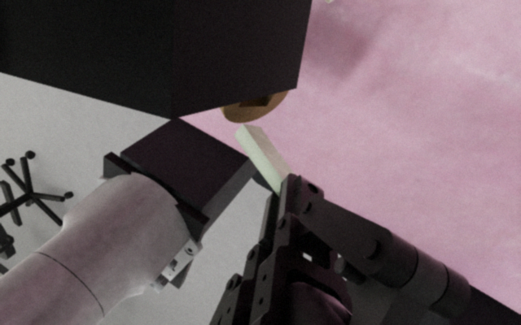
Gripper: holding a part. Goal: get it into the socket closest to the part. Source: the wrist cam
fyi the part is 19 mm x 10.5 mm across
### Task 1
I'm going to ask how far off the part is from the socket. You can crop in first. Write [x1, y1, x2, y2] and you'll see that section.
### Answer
[180, 60, 310, 190]
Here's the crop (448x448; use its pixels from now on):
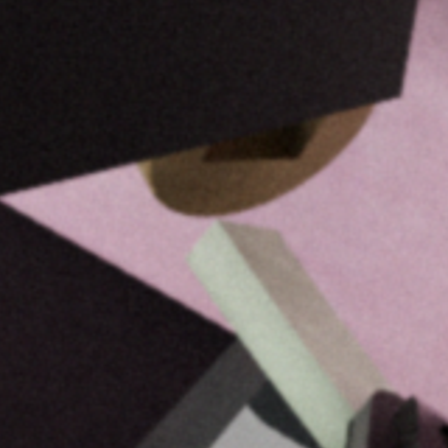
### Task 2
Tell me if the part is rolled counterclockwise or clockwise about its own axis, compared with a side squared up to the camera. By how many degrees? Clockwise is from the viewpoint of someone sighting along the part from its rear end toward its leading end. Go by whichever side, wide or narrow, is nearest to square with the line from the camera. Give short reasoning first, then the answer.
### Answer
Across its leading end, its midline runs from (216, 263) to (248, 224)
Square to the camera, that would run from (210, 260) to (253, 227)
So it's rolled about 24° counterclockwise
Answer: Counterclockwise, 24°
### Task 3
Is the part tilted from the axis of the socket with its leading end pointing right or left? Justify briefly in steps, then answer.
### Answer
Leading end at (232, 244)
30 mm back along its center line: (326, 365)
If it were straight, that would be at (310, 377)
The difference has a component of 20.0 px right
At about 5.78 px/mm, that's 20.0 / 5.78 = 3.5 mm
Its rear end leans asin(3.5 / 30) = 7° that way, so its leading end points left
Answer: Left
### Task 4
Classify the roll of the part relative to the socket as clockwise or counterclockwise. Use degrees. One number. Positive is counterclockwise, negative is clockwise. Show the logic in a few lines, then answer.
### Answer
Across its leading end, its midline runs from (216, 263) to (248, 224)
Matched to the socket, that would run from (221, 262) to (242, 224)
So it's rolled about 18° clockwise
Answer: -18
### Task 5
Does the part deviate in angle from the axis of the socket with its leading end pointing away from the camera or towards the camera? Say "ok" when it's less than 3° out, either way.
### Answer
ok
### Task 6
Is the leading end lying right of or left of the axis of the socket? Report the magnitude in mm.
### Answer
Left, 16.7 mm
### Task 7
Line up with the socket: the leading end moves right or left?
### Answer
Right
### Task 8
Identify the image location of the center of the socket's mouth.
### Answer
(269, 131)
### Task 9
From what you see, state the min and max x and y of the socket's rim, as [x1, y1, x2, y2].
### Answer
[199, 100, 337, 162]
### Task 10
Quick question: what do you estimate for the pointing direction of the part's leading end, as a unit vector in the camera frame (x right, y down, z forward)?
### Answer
[-0.56, -0.74, 0.38]
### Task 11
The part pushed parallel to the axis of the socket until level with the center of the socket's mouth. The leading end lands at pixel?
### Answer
(194, 179)
